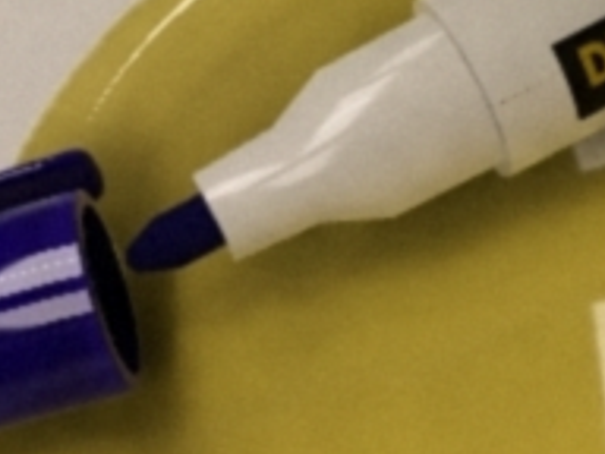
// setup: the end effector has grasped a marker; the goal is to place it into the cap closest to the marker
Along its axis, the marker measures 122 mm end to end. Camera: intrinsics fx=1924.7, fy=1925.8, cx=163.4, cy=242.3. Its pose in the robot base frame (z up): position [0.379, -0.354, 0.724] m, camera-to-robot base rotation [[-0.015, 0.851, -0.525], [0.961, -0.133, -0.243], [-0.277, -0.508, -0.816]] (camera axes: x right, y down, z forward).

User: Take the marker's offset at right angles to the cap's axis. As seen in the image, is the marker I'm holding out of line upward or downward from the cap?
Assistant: upward

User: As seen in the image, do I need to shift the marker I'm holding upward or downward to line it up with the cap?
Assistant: downward

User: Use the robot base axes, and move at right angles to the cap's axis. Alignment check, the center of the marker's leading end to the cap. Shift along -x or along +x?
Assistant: +x

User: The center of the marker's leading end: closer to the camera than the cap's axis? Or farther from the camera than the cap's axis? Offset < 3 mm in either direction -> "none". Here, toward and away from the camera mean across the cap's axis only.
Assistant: none
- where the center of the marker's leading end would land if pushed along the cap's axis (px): [107, 269]

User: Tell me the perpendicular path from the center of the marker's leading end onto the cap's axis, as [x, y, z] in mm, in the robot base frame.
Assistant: [1.5, 0.3, -0.3]
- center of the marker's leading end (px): [125, 264]
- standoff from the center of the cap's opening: 0.001 m

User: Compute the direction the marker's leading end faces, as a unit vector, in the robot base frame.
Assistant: [0.41, -0.91, 0.01]

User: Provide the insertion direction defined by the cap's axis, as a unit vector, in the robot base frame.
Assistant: [0.17, -0.99, 0.01]
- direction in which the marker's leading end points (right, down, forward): [-0.89, 0.46, -0.01]

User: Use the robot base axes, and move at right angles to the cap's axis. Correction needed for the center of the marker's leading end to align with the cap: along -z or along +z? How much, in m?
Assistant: 0.000 m

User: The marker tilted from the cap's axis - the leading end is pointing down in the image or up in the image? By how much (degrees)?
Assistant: down, 12 degrees

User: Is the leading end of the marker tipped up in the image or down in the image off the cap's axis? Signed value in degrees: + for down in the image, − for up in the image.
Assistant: 12
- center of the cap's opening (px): [111, 289]

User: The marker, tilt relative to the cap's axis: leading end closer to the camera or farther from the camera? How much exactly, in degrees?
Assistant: closer, 9 degrees
